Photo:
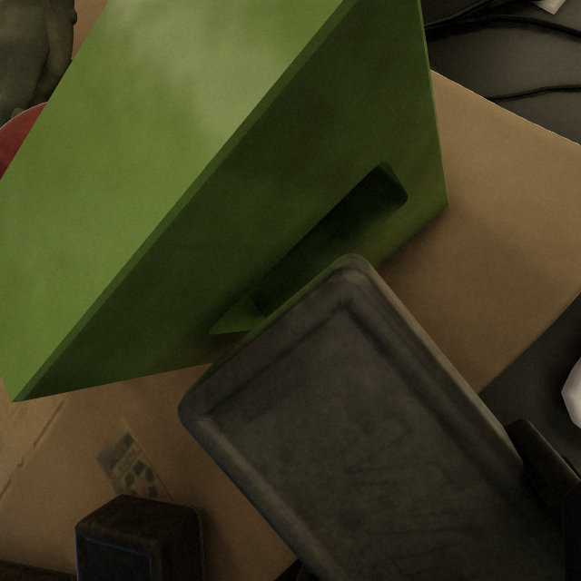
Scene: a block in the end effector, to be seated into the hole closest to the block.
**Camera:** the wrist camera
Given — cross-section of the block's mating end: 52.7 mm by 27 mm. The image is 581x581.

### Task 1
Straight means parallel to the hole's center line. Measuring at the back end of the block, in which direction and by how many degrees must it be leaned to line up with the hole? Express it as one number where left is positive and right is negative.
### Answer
+3°

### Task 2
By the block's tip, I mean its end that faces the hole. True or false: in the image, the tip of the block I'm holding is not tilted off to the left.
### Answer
False

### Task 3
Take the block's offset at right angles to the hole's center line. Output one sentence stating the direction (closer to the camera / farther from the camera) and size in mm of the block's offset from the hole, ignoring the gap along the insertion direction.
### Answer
The block is 4.5 mm closer to the camera.

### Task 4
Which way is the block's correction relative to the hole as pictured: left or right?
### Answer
Right

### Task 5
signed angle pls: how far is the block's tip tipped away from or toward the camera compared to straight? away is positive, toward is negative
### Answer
-22°

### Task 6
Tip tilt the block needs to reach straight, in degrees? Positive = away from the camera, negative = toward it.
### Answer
+22°
